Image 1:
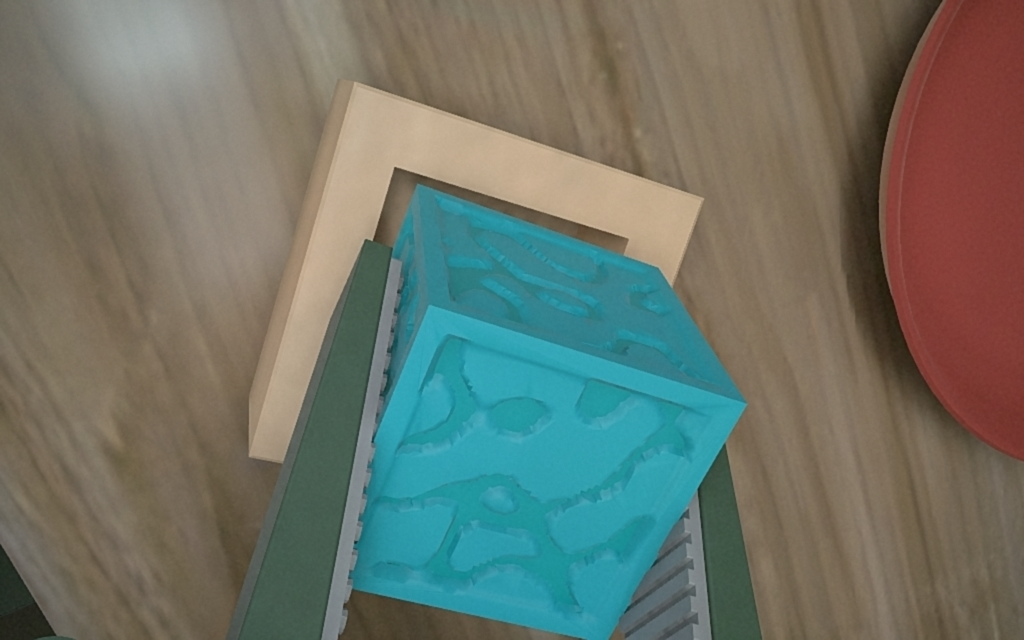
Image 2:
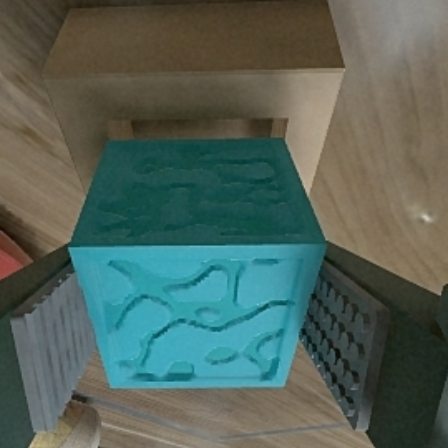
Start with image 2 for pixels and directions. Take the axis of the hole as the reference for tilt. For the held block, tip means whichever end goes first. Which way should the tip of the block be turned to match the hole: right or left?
Right
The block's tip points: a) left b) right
a
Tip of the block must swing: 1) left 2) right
2
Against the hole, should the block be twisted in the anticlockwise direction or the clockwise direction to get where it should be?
anticlockwise
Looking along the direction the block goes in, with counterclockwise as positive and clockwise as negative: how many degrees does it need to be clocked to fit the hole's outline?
1.7°
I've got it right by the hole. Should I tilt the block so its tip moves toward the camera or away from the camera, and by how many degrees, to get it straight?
Tip toward the camera, 13.8°
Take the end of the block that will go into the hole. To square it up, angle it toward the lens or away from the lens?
Toward the lens
